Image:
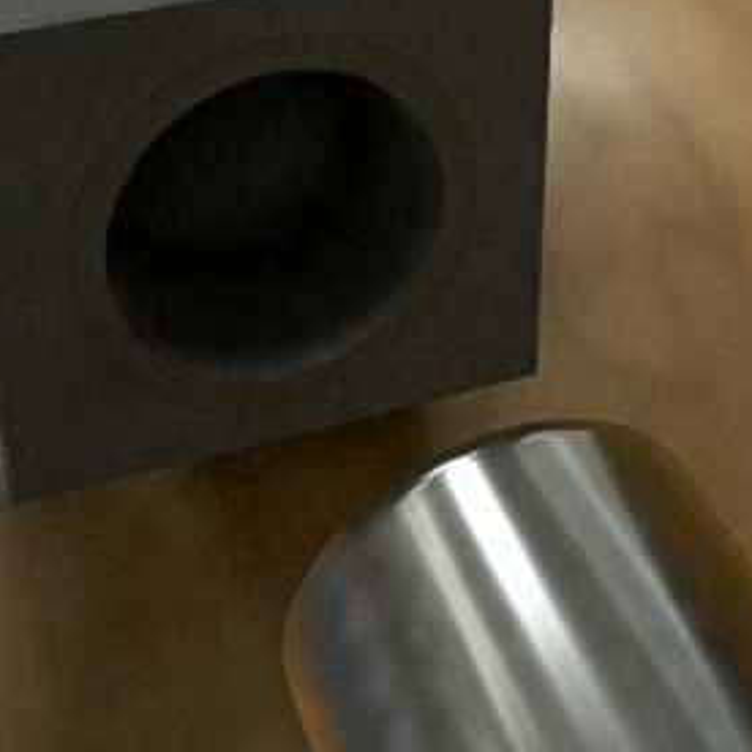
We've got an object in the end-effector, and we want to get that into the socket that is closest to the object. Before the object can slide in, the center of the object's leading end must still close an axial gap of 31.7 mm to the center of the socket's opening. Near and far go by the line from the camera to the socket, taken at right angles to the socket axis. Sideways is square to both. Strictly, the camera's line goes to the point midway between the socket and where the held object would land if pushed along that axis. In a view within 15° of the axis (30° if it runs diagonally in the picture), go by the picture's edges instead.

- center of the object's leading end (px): (481, 563)
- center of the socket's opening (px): (280, 231)
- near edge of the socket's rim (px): (199, 101)
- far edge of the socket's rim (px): (352, 348)
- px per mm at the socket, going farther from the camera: 10.8
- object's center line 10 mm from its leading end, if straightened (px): (564, 696)
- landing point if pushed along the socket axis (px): (300, 270)
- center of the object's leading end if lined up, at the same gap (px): (459, 518)
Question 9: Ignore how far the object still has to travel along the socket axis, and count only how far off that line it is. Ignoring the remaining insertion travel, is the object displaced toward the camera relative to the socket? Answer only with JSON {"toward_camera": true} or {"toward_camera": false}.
{"toward_camera": false}
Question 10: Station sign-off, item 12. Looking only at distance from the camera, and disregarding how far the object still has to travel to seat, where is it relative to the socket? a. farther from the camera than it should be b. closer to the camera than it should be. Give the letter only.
a
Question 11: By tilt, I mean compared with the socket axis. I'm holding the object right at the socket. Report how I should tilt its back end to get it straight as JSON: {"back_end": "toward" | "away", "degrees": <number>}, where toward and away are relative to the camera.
{"back_end": "toward", "degrees": 10}
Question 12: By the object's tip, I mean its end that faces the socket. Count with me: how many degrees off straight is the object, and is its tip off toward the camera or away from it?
10 degrees, toward the camera.
